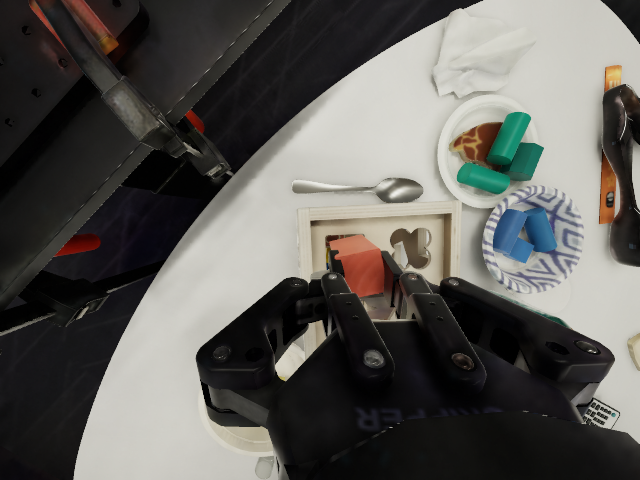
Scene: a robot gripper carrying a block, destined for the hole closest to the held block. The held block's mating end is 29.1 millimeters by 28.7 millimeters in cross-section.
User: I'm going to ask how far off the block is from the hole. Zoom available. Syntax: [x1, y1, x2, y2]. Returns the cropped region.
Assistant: [310, 210, 410, 310]
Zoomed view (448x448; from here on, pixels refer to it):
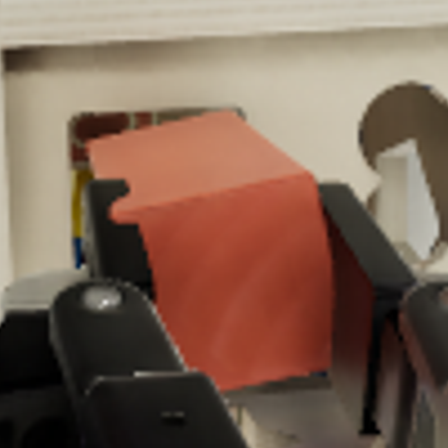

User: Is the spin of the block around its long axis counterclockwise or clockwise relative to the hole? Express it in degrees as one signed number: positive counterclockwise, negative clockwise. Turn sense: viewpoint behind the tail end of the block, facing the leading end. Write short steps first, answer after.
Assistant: Across its leading end, its midline runs from (102, 212) to (246, 179)
Matched to the hole, that would run from (100, 198) to (248, 192)
So it's rolled about 11° counterclockwise
=> 11

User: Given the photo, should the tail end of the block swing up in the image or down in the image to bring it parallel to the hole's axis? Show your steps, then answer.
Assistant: Leading end at (174, 195)
50 mm back along its center line: (218, 270)
If it were straight, that would be at (250, 254)
The difference has a component of 15.6 px down in the image
At about 6.61 px/mm, that's 15.6 / 6.61 = 2.4 mm
Its tail end leans asin(2.4 / 50) = 3° that way, so its leading end points up in the image
=> Up

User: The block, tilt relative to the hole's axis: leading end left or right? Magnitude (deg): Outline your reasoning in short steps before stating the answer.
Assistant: Leading end at (174, 195)
50 mm back along its center line: (218, 270)
If it were straight, that would be at (250, 254)
The difference has a component of 30.6 px left
At about 6.58 px/mm, that's 30.6 / 6.58 = 4.7 mm
Its tail end leans asin(4.7 / 50) = 5° that way, so its leading end points right
=> 5° right

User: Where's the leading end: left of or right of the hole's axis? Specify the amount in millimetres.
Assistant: 2.5 mm right

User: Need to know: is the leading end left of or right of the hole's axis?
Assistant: Right

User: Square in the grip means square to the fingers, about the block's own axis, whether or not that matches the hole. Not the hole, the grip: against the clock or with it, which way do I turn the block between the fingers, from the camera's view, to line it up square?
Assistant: with

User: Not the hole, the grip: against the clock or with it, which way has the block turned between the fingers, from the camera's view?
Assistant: against

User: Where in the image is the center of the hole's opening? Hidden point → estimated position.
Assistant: (159, 198)

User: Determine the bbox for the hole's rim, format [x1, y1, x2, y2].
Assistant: [67, 105, 247, 292]

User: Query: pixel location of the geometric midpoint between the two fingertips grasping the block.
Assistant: (209, 234)

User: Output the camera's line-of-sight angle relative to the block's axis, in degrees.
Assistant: 15

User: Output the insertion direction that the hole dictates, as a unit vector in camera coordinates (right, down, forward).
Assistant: [-0.11, -0.12, 0.99]

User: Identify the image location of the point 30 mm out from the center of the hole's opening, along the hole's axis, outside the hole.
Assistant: (197, 230)

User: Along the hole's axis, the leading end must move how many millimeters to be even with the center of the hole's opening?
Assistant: Hard to tell from this far: roughly 0 to 7 mm. A closer look would settle it.

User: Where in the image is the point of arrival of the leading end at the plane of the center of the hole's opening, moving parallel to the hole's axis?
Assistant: (171, 193)

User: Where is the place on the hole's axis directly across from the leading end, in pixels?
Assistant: (161, 201)
